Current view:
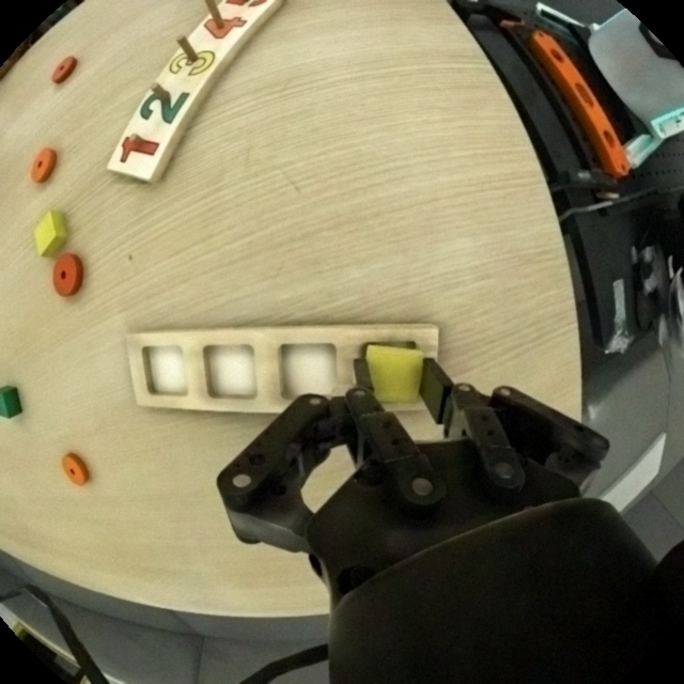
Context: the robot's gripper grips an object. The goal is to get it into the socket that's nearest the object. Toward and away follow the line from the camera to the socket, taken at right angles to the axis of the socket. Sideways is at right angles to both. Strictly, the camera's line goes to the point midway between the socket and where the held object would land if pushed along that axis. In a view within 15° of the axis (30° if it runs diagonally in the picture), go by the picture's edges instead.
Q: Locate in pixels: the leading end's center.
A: (390, 371)
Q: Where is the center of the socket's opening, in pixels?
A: (390, 370)
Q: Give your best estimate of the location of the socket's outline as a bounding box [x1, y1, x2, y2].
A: [361, 341, 419, 399]
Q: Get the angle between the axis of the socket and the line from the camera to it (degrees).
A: 18.1°
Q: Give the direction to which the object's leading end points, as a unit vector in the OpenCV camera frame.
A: [-0.05, -0.22, 0.97]
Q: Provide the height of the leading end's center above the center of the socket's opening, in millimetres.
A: 9 mm
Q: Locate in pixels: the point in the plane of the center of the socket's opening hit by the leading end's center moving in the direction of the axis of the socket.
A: (388, 367)
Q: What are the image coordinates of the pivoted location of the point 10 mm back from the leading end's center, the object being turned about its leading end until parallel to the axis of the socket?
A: (393, 376)
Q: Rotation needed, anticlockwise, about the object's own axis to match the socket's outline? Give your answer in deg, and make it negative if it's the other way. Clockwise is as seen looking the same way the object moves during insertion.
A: 7.9
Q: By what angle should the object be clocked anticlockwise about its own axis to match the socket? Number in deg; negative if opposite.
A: 7.9
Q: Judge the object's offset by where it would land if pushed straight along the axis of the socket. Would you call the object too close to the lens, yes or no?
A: Yes
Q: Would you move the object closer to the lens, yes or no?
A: No
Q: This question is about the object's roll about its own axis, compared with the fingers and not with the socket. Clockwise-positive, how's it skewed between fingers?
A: +7.1°
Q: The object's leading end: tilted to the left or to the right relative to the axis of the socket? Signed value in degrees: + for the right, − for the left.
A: -0.7
